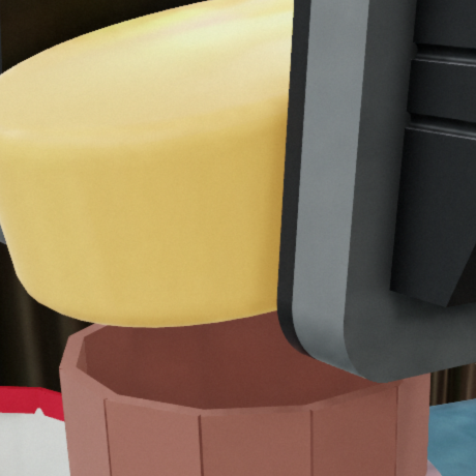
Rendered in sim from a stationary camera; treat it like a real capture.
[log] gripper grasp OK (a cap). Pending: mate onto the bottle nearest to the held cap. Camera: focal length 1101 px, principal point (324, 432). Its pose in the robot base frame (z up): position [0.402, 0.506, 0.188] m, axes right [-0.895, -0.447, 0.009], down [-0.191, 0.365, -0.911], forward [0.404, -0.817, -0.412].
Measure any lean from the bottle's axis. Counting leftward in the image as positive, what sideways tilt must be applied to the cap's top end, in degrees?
-10°

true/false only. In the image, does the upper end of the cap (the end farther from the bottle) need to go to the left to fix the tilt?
false

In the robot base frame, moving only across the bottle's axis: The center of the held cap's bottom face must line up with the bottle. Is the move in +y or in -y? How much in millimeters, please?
-y, 0.2 mm

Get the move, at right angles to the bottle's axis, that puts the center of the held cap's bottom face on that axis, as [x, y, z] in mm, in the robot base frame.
[-0.6, -0.2, 0.0]

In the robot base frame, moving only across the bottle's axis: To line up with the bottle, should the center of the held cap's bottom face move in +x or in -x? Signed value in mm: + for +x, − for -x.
-0.6

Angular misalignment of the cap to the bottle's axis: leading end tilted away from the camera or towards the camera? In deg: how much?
Away, 7°

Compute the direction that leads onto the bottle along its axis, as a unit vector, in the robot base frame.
[0.00, 0.00, -1.00]
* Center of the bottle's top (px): (247, 342)
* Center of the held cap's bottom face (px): (238, 236)
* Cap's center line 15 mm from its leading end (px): (200, 62)
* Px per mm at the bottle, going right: 11.1
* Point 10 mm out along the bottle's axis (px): (245, 233)
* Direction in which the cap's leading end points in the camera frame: [0.16, 0.83, 0.53]
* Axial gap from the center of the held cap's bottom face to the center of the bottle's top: 9.7 mm
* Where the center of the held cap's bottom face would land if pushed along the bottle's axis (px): (240, 341)
